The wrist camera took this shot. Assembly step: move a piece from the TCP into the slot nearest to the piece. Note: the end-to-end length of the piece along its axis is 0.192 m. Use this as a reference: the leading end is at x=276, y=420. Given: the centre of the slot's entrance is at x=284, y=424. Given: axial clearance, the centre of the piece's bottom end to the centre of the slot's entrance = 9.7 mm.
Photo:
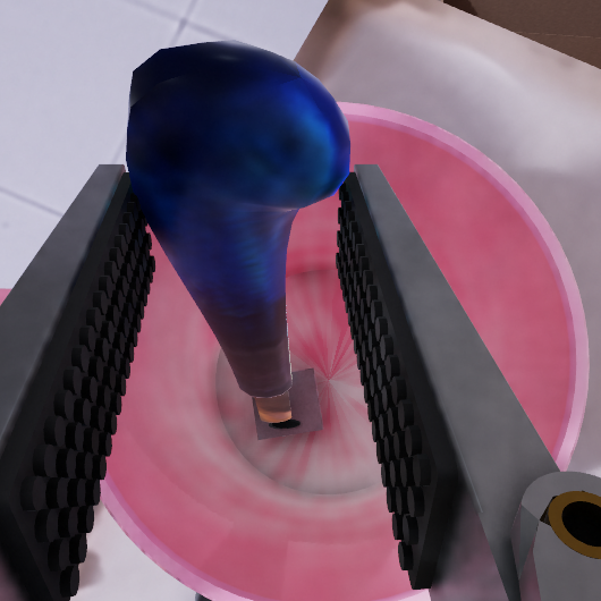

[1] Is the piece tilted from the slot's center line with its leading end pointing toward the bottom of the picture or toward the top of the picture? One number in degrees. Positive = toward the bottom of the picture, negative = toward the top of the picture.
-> 15.3
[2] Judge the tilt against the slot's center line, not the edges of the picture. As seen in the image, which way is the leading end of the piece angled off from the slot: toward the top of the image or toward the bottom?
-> bottom
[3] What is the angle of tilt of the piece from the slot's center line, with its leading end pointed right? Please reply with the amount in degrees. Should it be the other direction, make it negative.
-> -1.4
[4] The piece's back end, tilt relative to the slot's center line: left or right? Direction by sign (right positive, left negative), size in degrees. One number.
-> 1.4
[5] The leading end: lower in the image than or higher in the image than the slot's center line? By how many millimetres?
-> Higher, 1.6 mm
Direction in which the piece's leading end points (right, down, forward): [-0.04, 0.36, 0.93]
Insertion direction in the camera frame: [-0.01, 0.10, 0.99]
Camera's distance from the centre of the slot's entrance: 27.2 cm
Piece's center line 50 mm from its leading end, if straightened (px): x=264, y=421
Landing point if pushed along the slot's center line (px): x=278, y=420
